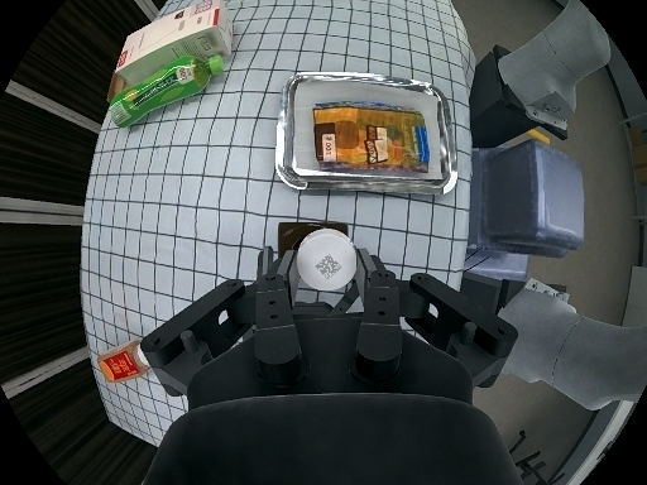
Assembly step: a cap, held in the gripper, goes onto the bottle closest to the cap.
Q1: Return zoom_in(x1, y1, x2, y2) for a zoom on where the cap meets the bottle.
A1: zoom_in(230, 180, 380, 330)
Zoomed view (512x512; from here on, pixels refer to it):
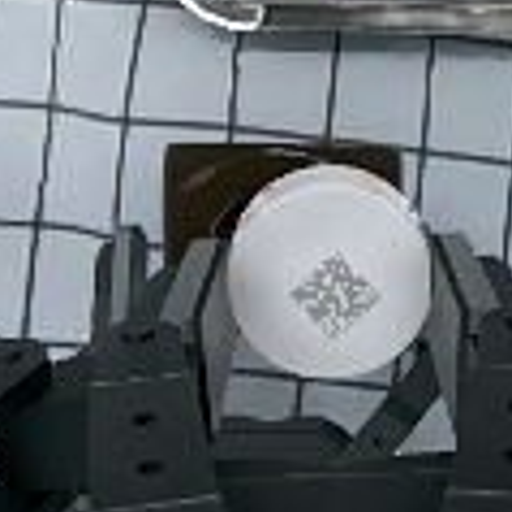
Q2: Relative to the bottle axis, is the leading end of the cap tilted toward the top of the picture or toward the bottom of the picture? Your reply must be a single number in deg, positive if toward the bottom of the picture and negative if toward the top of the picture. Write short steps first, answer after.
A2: Leading end at [329, 263]
10 mm back along its center line: [329, 281]
If it were straight, that would be at [331, 268]
The difference has a component of 12.7 px toward the bottom of the picture
At about 5.49 px/mm, that's 12.7 / 5.49 = 2.3 mm
Its tail end leans asin(2.3 / 10) = 13° that way, so its leading end points toward the top of the picture
Answer: -13
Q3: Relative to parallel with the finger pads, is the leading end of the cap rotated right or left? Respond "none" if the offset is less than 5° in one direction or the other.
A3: none
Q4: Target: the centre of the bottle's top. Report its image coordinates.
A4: [277, 261]
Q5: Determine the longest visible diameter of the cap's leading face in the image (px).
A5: 199 px
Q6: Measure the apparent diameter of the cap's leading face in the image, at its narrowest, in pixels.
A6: 189 px
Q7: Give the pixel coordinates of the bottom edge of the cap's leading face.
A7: [329, 355]
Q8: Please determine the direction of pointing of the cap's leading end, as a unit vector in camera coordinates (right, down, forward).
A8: [0.01, -0.26, 0.97]
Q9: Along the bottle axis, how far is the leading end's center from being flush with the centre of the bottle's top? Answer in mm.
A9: Unclear from nearly end-on: about 0 to 13 mm. A side view would settle it.
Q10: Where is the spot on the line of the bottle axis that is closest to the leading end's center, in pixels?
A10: [275, 265]
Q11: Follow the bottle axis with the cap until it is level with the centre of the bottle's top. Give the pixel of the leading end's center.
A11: [328, 259]
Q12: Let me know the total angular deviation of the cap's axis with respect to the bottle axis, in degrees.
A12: 14°
